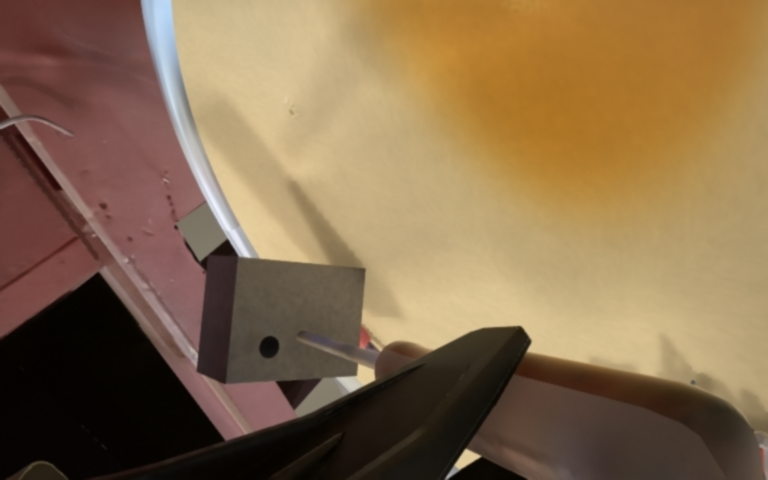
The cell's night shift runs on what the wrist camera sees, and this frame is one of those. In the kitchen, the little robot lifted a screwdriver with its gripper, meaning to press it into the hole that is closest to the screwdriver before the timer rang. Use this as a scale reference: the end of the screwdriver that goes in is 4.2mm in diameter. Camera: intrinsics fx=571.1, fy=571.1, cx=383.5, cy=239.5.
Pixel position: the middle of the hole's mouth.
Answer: [269, 347]

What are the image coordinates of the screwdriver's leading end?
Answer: [301, 336]

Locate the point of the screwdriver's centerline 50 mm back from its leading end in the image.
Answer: [357, 354]

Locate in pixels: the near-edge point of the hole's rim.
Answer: [259, 344]

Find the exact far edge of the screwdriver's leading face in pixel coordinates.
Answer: [306, 337]

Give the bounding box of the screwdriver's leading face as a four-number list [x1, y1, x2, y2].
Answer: [296, 330, 306, 341]

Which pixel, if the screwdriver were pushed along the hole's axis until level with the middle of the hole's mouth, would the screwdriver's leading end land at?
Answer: [281, 331]

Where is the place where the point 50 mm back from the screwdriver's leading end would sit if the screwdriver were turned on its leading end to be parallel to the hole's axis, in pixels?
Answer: [389, 357]

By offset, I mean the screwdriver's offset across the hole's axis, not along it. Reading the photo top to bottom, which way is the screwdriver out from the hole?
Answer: Toward the top

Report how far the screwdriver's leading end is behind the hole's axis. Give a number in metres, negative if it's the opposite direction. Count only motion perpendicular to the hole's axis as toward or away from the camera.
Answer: 0.0032

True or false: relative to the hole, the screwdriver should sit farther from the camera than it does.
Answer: False

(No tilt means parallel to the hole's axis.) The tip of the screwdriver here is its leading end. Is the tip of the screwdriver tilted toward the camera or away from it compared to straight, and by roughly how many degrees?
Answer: Away from the camera, 13°

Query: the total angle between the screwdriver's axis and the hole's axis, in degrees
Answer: 13°
